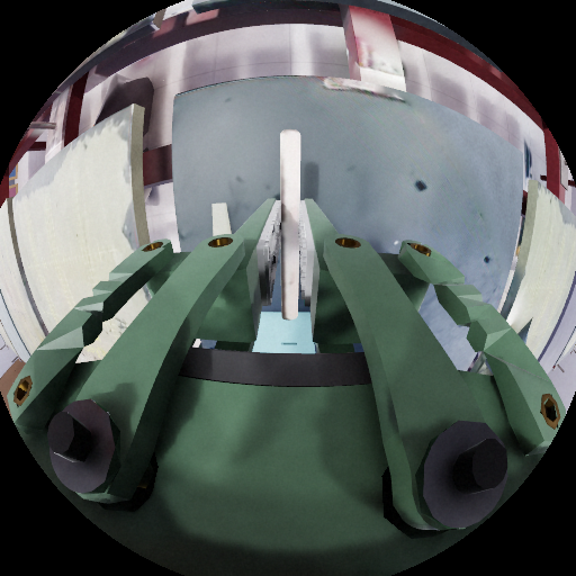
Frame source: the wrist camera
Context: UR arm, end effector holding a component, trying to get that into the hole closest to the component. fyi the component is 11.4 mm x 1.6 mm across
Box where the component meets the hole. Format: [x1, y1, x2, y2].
[220, 270, 340, 390]
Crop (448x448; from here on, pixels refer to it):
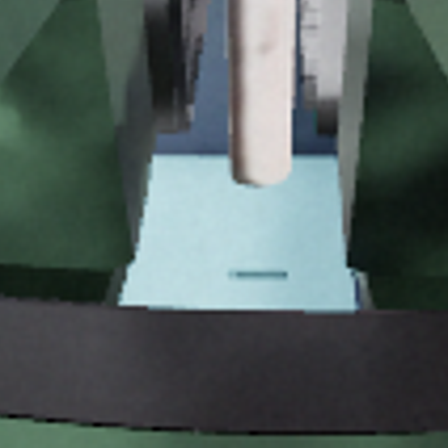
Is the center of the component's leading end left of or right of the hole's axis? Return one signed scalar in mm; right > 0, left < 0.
+0.6
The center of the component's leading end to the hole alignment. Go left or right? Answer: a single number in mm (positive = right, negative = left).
-0.6
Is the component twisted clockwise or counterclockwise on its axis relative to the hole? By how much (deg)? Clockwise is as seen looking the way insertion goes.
Hard to tell from this view: somewhere between 13 deg clockwise and 16 deg counterclockwise. I'd look again from closer, or from another side.
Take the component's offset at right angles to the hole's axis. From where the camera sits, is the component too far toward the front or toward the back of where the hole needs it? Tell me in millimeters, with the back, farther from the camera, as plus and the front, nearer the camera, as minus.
-3.4 mm
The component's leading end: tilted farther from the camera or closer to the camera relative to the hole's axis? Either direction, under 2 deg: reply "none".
none
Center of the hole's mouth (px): [257, 274]
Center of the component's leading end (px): [259, 185]
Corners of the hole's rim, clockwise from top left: [227, 269], [287, 270], [287, 278], [226, 278]
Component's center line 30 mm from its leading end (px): [260, 41]
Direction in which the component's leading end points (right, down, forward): [0.00, 0.90, 0.43]
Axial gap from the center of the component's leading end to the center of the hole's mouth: 25.2 mm
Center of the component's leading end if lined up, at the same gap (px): [256, 176]
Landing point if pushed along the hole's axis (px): [260, 284]
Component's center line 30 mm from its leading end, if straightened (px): [259, 41]
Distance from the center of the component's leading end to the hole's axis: 3.4 mm
